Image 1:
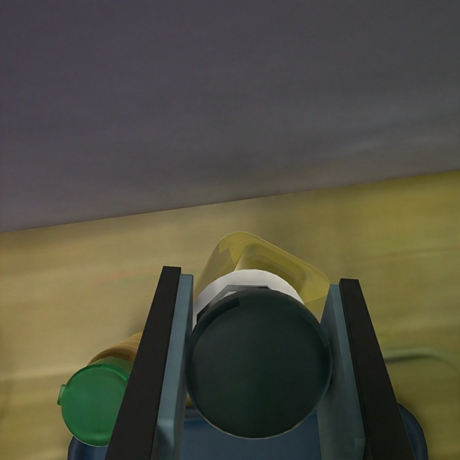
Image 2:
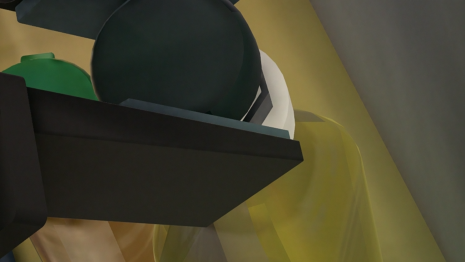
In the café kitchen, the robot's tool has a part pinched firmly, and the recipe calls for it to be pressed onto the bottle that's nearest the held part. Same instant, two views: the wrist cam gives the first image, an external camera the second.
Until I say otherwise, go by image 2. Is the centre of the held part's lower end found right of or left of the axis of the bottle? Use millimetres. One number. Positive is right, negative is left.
-3.1
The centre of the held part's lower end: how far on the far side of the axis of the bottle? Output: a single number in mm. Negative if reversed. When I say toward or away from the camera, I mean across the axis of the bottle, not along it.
-2.8
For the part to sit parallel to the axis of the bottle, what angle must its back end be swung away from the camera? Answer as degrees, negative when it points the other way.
+5
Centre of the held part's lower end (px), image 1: [256, 357]
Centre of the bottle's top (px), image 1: [246, 336]
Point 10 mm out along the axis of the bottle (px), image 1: [243, 343]
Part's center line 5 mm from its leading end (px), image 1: [257, 364]
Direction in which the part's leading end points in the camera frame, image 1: [0.00, -0.03, 1.00]
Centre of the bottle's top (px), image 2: [201, 89]
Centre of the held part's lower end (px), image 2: [180, 74]
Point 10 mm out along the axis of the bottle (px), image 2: [192, 62]
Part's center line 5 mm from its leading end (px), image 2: [173, 63]
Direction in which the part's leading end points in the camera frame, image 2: [0.21, 0.40, 0.89]
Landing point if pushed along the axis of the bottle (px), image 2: [190, 105]
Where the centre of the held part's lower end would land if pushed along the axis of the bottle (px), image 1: [257, 348]
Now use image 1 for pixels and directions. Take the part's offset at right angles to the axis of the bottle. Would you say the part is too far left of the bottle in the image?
No
